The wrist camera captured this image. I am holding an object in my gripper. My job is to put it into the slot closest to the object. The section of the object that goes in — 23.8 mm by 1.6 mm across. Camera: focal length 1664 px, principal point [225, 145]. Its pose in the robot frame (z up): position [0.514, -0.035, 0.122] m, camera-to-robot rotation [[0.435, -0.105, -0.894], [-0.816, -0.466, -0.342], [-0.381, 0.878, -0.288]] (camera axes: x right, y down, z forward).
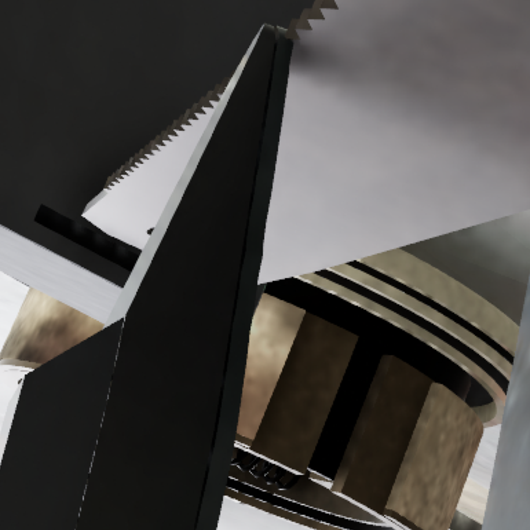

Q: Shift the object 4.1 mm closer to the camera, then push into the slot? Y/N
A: No. Tilt the object's back end 4° down in the image and 12° farther from the camera, pivoting on its leading end. Then make that move, and guide it straight in.
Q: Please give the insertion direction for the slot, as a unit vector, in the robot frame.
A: [-1.00, 0.00, 0.00]
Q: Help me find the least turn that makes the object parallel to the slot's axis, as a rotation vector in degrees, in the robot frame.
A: [0, 3, -13]
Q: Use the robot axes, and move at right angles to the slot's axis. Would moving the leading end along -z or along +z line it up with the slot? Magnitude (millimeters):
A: +z, 2.0 mm
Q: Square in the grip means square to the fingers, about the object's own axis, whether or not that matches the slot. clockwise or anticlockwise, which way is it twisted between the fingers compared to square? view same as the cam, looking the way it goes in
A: clockwise
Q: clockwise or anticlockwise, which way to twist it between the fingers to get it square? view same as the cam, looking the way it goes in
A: anticlockwise
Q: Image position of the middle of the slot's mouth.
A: [115, 253]
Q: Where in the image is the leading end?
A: [156, 250]
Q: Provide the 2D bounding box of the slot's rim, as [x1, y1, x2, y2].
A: [33, 203, 193, 301]
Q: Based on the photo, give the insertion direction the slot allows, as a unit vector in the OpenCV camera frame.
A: [-0.43, 0.10, 0.89]
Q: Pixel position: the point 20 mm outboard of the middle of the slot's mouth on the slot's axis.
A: [175, 245]
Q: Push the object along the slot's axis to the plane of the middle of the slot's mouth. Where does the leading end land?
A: [143, 251]
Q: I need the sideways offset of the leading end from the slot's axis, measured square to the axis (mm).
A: 4.1 mm
